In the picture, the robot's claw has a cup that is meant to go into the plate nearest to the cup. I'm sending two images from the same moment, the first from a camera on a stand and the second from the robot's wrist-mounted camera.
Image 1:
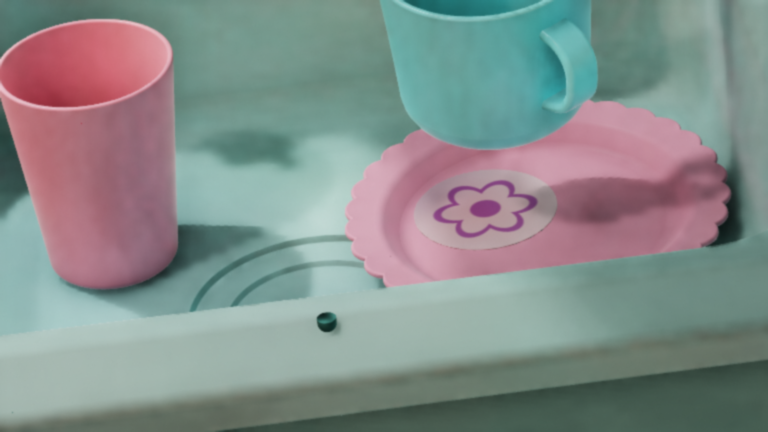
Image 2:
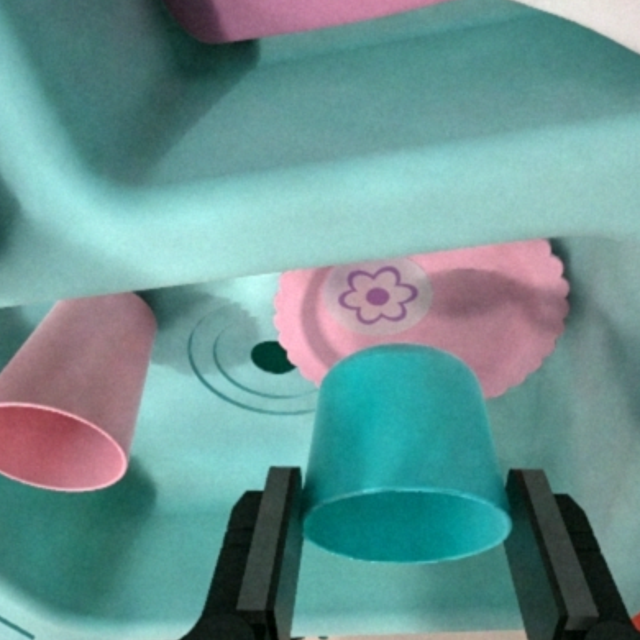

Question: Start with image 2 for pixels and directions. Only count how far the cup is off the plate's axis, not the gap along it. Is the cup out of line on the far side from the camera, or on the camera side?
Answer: On the camera side, 4 mm.
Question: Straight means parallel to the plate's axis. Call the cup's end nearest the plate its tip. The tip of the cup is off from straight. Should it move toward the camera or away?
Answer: away
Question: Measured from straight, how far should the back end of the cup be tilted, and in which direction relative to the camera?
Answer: 6°, toward the camera
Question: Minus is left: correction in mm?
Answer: 5 mm
